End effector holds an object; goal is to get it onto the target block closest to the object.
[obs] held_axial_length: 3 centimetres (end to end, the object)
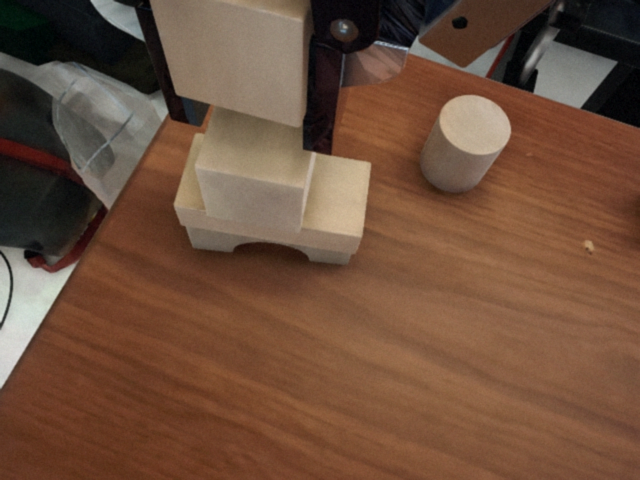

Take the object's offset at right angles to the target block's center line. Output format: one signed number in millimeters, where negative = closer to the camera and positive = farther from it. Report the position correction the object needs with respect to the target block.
-2

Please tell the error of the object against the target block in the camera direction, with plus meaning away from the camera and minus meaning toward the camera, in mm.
+2 mm

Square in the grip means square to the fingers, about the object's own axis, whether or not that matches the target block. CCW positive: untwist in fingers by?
+2.5°

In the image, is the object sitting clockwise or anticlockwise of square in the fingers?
clockwise

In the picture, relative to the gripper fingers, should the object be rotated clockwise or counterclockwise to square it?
It should be rotated counterclockwise.

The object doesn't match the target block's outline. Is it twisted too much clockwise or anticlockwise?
clockwise
